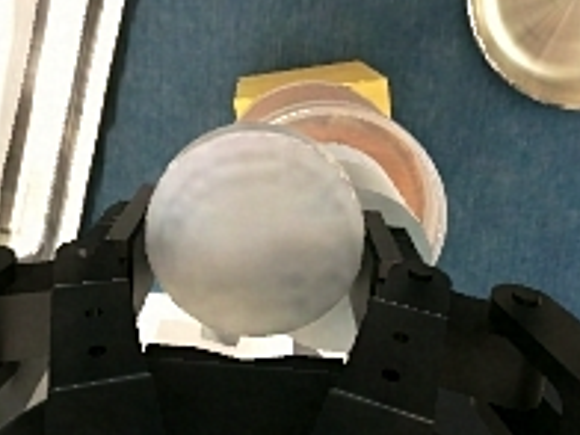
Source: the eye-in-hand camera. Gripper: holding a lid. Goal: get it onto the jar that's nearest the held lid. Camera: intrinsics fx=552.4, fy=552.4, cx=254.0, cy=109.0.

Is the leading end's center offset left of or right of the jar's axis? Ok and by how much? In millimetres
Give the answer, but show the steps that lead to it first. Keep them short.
Leading end at (255, 222), jar at (343, 272)
Gap along the axis ≈ 4.4 mm
Pushed straight on, it lands at (255, 215)
Its miss has a component of 76.6 px left
Scale that way ≈ 3.81 px/mm
Offset = 76.6 / 3.81 = 20.1 mm
Answer: 20.1 mm left
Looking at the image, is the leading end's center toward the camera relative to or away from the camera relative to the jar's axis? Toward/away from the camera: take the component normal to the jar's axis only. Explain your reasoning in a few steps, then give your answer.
Leading end at (255, 222), jar at (343, 272)
Gap along the axis ≈ 4.4 mm
Pushed straight on, it lands at (255, 215)
Its miss has a component of 71.3 px toward the camera
Scale that way ≈ 3.52 px/mm
Offset = 71.3 / 3.52 = 20.3 mm
Answer: toward
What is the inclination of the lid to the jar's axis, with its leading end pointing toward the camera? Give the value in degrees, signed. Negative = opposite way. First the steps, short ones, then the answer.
If it were straight, the lid would be seen about 24° from end-on
It's seen about 23° from end-on
Its tail end leans 24 - 23 = 1° toward the camera, so its leading end points away from the camera
Answer: -1
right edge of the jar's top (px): (434, 258)
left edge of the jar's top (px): (253, 287)
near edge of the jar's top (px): (329, 187)
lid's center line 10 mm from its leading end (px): (254, 239)
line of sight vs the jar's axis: 30°
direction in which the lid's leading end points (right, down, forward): [0.03, -0.20, 0.98]
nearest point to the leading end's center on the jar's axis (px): (346, 281)
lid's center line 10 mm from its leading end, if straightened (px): (255, 239)
